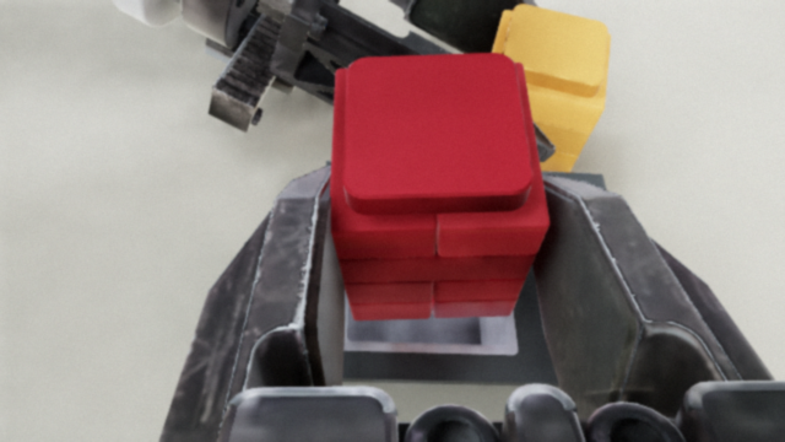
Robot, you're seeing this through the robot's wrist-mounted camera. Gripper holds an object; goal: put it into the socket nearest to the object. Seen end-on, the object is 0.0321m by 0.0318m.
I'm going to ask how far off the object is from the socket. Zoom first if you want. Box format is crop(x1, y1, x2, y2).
crop(280, 2, 720, 442)
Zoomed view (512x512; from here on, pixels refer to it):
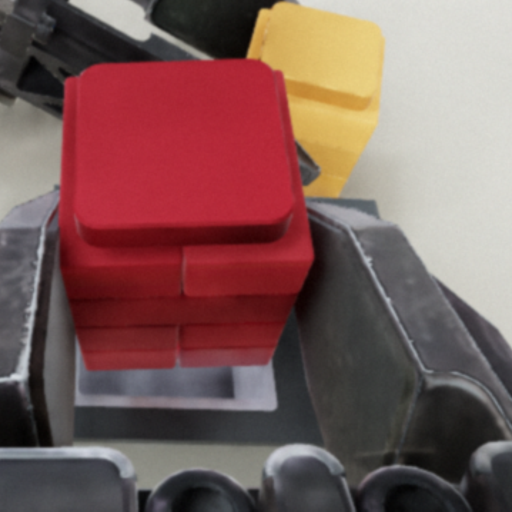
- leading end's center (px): (172, 286)
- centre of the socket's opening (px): (169, 313)
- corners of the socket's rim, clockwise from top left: (85, 238), (247, 245), (265, 399), (78, 394)
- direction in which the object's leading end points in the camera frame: [0.03, 0.49, 0.87]
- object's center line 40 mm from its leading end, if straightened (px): (211, 137)
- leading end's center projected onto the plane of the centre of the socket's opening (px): (168, 302)
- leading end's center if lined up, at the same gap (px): (173, 298)
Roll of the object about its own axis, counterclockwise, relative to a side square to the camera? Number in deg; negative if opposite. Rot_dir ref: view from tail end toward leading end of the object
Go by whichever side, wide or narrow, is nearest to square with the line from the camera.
5
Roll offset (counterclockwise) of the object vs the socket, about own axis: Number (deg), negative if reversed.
1
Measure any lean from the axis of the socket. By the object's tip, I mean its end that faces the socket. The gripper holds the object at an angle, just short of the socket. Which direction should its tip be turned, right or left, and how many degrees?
Left, 5 degrees
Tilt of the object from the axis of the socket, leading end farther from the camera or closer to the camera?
farther
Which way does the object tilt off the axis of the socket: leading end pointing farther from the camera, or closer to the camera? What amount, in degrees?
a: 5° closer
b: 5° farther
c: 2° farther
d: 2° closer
b
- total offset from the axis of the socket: 2.4 mm
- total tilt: 7°
